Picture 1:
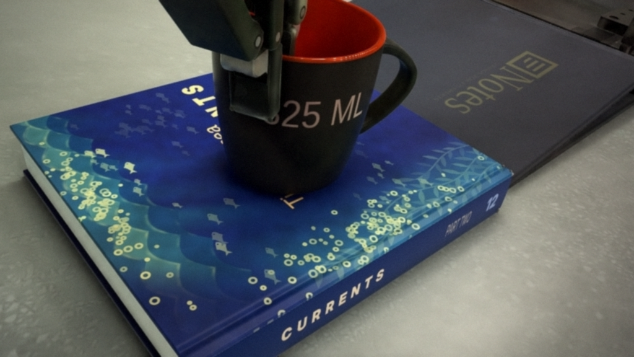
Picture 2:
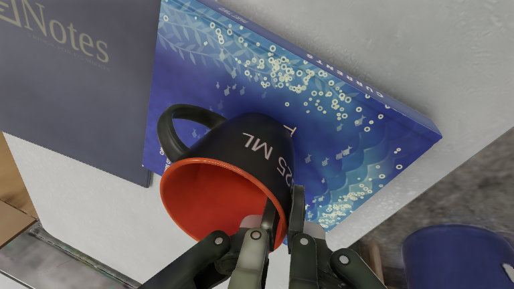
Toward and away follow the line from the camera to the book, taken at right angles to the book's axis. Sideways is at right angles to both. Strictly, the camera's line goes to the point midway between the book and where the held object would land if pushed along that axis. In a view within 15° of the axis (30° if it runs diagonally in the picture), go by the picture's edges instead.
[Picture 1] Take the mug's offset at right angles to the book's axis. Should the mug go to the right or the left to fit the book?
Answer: It should go to the left.
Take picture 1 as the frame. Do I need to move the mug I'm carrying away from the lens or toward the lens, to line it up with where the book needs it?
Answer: I need to move it away from the lens.
